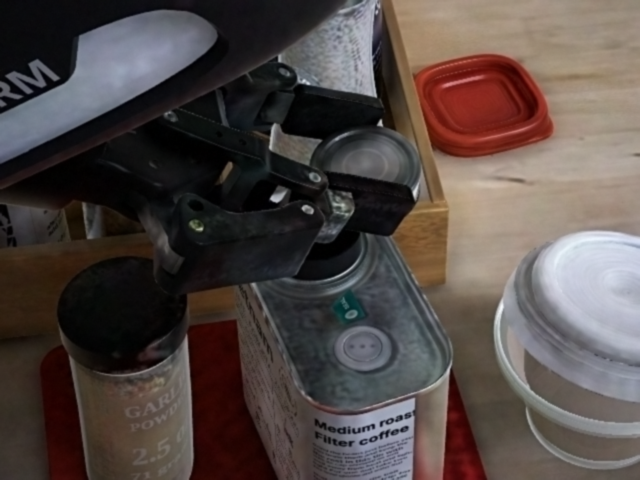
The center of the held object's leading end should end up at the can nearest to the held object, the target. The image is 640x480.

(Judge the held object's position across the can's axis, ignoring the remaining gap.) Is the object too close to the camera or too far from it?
Too far
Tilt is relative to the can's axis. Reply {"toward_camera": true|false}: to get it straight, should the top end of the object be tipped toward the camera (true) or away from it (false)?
{"toward_camera": false}
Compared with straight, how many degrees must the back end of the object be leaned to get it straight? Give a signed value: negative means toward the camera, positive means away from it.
+7°
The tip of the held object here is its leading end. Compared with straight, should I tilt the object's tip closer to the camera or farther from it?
Closer to the camera.
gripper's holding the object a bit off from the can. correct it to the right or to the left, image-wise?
to the left
